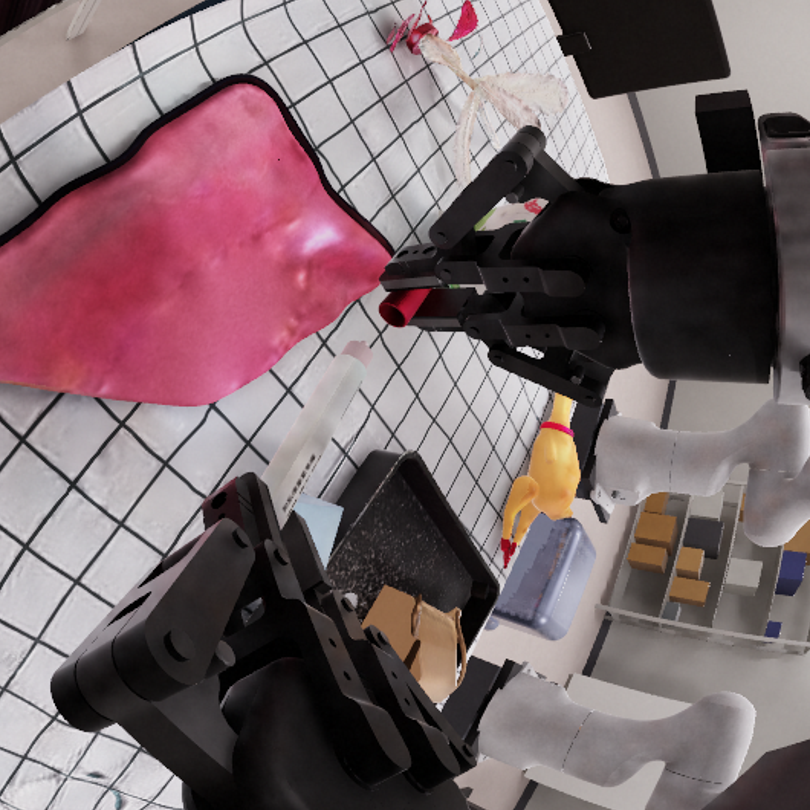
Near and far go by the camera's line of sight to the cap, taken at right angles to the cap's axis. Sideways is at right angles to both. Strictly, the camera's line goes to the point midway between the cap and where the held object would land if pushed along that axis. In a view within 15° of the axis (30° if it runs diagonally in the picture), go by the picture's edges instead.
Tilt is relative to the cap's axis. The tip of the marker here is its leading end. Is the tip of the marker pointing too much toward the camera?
No

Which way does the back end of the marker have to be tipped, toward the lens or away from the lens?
Away from the lens

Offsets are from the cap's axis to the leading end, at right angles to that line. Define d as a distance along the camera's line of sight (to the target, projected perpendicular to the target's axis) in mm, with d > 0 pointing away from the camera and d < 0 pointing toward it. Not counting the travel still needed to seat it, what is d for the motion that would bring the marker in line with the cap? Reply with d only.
11.6

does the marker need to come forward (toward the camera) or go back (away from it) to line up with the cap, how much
back, 11.6 mm

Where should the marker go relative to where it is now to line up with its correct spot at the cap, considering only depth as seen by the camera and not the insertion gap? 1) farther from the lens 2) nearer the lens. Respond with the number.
1

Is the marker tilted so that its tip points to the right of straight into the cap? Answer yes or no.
no
